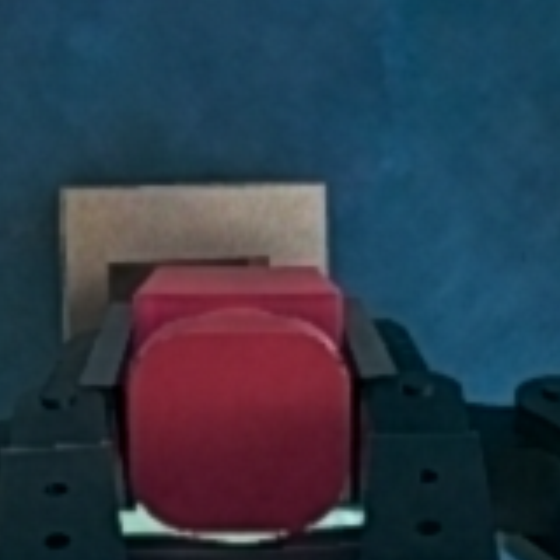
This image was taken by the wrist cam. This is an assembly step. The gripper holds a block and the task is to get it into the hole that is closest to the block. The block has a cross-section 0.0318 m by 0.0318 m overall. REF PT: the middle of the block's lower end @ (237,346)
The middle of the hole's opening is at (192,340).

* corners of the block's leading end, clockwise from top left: (155,266), (318,265), (318,421), (158,422)
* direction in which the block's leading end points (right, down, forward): [-0.01, 0.11, 0.99]
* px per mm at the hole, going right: 5.0
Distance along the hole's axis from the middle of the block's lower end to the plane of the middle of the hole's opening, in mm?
Unclear when looking along the axis: probably 0 to 8 mm. A side view would settle it.
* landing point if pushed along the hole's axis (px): (233,342)
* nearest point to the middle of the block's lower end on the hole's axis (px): (195,343)
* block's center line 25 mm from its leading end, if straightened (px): (271,373)
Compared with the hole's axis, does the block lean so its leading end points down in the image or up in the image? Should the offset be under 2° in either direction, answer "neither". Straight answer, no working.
neither
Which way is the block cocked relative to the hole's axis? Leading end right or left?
right
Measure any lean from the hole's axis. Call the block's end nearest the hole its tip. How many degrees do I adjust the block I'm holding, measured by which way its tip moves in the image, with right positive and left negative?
-13°
